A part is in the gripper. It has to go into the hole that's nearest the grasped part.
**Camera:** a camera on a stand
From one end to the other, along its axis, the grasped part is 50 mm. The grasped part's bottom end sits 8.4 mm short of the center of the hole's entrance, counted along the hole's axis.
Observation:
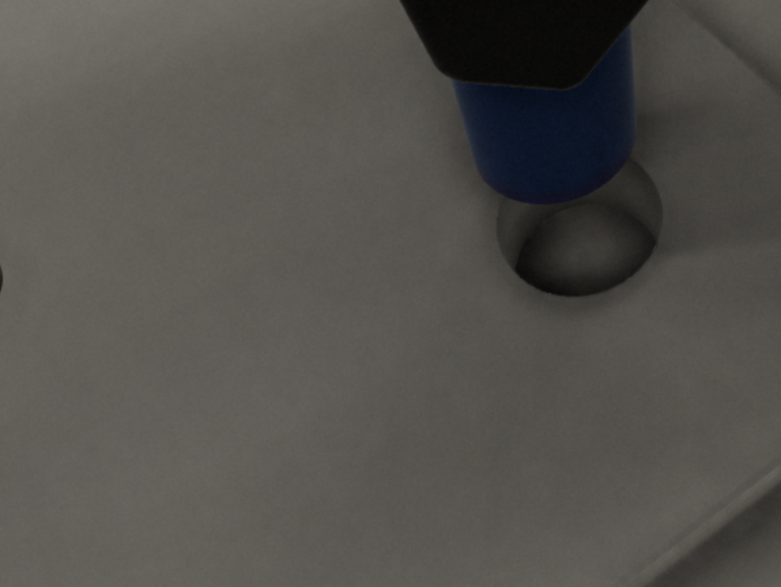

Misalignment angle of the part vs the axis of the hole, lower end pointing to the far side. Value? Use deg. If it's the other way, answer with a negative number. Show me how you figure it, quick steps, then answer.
If it were straight, the part would be seen about 30° from end-on
It's seen about 39° from end-on
Its top leans 39 - 30 = 9° to the far side, so its lower end points to the near side
So: -9
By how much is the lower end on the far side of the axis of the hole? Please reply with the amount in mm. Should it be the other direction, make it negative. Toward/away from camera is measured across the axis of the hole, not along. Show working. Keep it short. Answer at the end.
Lower end at (553, 139), hole at (577, 219)
Gap along the axis ≈ 8.4 mm
Pushed straight in, it lands at (561, 179)
Its miss has a component of 42.8 px to the far side
Scale that way ≈ 8.61 px/mm
Offset = 42.8 / 8.61 = 5.0 mm
So: 5.0
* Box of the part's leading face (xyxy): [472, 74, 636, 207]
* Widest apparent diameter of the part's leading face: 167 px
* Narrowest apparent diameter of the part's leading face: 129 px
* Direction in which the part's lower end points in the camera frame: [0.27, 0.40, 0.88]
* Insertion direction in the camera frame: [0.26, 0.26, 0.93]
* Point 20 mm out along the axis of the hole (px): (558, 118)
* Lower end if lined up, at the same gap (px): (570, 181)
